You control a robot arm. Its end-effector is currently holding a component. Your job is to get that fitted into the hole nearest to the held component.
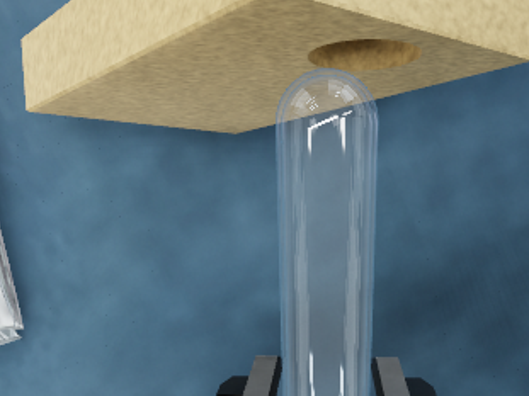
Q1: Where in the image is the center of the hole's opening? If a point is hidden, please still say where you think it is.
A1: [364, 56]
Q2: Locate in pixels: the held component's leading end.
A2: [327, 68]
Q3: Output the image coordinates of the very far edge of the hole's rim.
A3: [362, 70]
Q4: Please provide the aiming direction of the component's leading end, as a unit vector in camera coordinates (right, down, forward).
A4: [-0.01, -0.92, -0.40]
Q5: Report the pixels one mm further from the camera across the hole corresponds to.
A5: 1.5
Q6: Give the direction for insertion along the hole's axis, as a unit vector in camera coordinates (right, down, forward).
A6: [-0.02, -0.99, -0.13]
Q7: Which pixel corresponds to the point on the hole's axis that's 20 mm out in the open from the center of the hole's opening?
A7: [364, 165]
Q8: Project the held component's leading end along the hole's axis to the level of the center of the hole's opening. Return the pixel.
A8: [326, 51]
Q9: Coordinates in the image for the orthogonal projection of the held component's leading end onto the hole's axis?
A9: [364, 72]
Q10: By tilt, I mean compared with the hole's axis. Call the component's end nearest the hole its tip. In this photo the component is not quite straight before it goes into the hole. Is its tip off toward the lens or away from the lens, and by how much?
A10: Toward the lens, 16°
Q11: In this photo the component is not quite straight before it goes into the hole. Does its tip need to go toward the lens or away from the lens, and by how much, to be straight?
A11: Away from the lens, 16°
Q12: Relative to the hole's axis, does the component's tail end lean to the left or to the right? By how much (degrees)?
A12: left, 1 degree
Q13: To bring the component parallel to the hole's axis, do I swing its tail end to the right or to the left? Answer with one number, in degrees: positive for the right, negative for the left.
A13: 1
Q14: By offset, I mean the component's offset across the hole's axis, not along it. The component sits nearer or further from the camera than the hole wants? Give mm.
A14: Nearer, 4.2 mm.
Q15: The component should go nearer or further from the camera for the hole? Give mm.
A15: Further, 4.2 mm.
